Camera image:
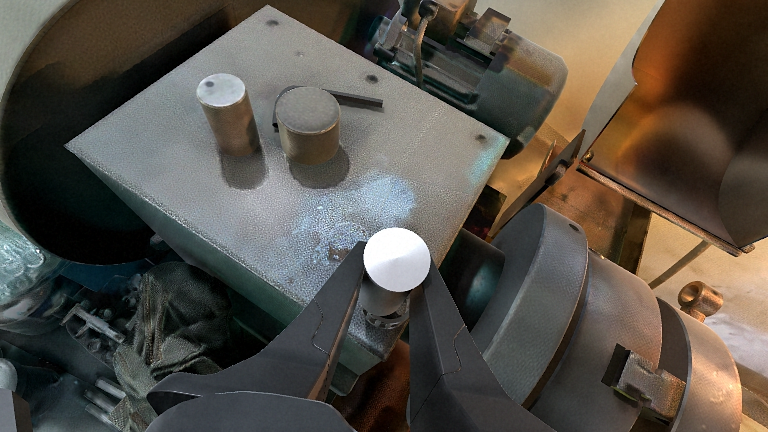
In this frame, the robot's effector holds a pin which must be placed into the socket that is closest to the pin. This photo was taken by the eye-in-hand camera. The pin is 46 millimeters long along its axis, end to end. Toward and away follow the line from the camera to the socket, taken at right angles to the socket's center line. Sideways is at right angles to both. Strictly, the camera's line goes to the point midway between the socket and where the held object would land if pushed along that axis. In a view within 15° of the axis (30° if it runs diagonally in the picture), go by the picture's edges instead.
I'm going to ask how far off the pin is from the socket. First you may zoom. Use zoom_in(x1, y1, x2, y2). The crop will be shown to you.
zoom_in(320, 210, 450, 340)
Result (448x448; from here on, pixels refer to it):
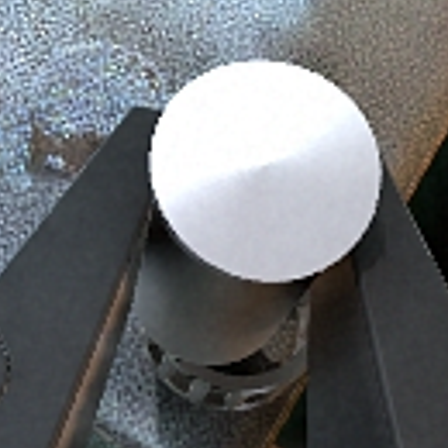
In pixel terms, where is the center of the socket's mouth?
[240, 296]
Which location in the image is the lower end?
[209, 285]
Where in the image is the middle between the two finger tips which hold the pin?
[236, 155]
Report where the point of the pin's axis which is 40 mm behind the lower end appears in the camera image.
[257, 184]
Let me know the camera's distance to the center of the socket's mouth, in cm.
16.6 cm
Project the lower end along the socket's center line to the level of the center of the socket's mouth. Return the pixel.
[202, 298]
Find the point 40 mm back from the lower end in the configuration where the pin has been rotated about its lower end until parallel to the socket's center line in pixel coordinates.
[264, 179]
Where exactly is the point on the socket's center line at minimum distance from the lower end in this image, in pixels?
[248, 283]
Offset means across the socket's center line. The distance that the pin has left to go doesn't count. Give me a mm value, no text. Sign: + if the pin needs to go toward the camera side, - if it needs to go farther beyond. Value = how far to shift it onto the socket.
-2.8
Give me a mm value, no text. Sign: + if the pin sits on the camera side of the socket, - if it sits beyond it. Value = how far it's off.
2.8
